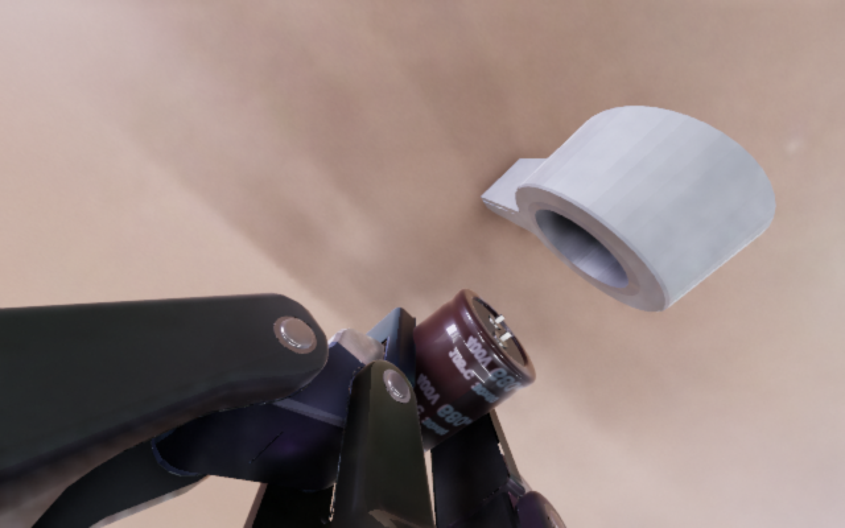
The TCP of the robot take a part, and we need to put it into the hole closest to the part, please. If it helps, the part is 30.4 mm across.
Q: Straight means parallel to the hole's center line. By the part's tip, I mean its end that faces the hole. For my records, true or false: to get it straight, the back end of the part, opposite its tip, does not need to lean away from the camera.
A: True
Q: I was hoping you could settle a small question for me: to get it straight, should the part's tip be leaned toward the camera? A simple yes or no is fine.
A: No
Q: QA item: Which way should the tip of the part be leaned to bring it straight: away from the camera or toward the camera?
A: The tip should be leaned 7° away from the camera.
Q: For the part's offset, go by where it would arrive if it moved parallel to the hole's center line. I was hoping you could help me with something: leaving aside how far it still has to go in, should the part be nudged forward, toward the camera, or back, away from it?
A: back
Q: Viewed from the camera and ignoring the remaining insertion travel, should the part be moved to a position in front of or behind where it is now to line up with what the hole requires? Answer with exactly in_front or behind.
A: behind
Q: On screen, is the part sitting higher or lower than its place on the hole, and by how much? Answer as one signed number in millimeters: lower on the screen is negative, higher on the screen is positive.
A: -3 mm
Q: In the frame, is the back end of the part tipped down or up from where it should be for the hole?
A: up
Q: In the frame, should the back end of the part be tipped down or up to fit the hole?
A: down
